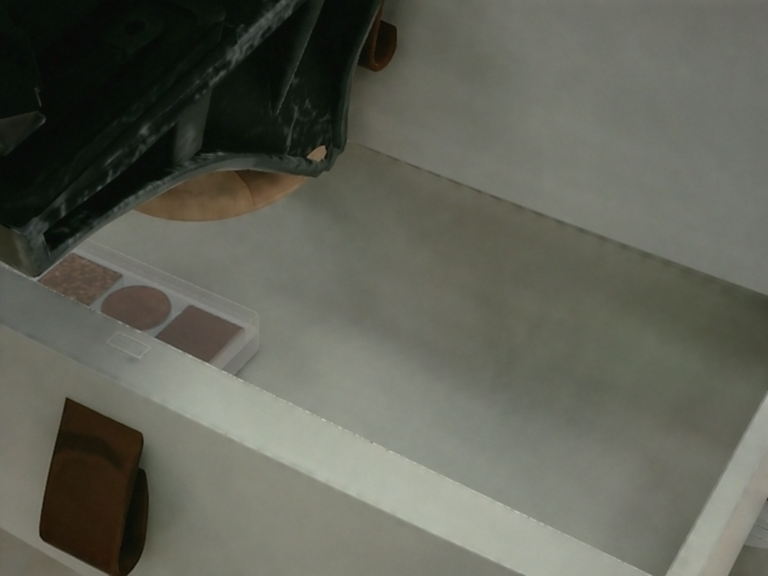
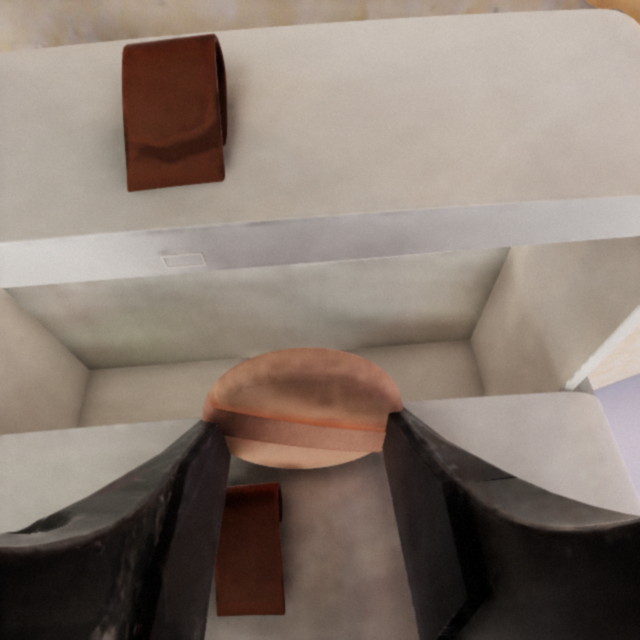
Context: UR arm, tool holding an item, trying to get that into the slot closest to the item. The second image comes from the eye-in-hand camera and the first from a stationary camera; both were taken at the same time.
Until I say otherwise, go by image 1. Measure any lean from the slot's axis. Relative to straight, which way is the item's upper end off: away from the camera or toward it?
Its upper end is off toward the camera.
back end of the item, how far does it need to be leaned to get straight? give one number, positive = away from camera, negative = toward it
+8°
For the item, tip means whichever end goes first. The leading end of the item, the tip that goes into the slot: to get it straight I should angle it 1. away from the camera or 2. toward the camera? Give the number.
2
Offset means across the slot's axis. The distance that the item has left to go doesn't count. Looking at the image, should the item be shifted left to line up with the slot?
No
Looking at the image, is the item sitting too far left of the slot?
Yes
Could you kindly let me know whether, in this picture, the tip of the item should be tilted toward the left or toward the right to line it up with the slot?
The tip should be tilted toward the left.
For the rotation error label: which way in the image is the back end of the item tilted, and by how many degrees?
Left, 5°
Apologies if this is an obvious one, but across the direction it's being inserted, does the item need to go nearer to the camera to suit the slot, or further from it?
nearer
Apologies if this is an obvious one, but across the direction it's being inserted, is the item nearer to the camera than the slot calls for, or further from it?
further
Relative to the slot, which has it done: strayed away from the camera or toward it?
away
